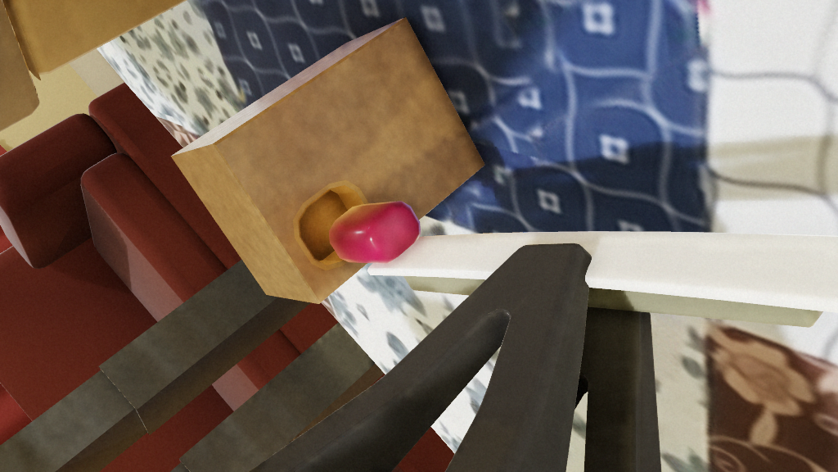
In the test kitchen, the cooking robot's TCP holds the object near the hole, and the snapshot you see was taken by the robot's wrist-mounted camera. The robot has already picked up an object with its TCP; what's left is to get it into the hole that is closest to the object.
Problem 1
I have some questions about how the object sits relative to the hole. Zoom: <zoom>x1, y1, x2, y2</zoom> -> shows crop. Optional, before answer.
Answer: <zoom>240, 130, 520, 410</zoom>
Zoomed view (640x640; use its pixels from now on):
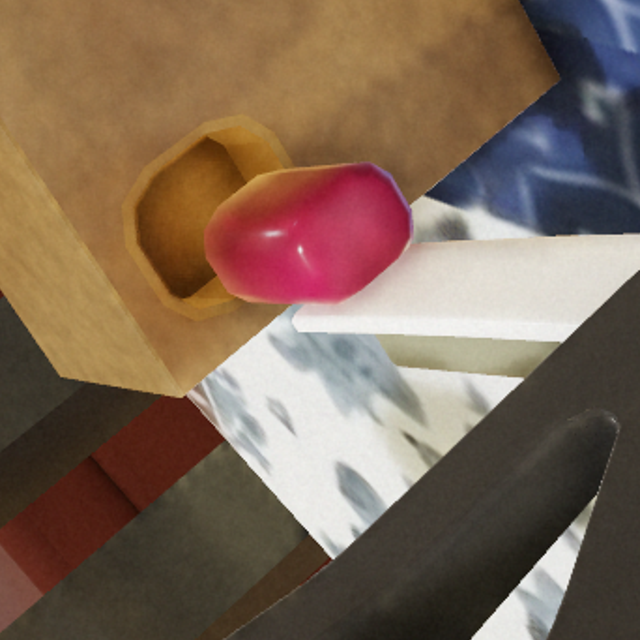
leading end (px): [258, 235]
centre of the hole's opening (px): [219, 216]
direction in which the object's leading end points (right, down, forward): [-0.56, 0.00, 0.83]
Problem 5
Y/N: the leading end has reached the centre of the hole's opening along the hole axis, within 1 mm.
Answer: no
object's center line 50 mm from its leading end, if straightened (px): [550, 235]
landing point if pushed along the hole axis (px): [226, 235]
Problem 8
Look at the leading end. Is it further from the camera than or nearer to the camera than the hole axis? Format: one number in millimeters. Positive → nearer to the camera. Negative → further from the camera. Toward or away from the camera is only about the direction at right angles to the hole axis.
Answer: -0.8
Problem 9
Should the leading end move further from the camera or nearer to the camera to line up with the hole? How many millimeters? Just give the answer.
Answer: nearer, 0.8 mm
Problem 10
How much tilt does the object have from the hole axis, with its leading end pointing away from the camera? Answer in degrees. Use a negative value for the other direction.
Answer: -1
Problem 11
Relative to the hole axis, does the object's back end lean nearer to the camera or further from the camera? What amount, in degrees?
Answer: further, 1°
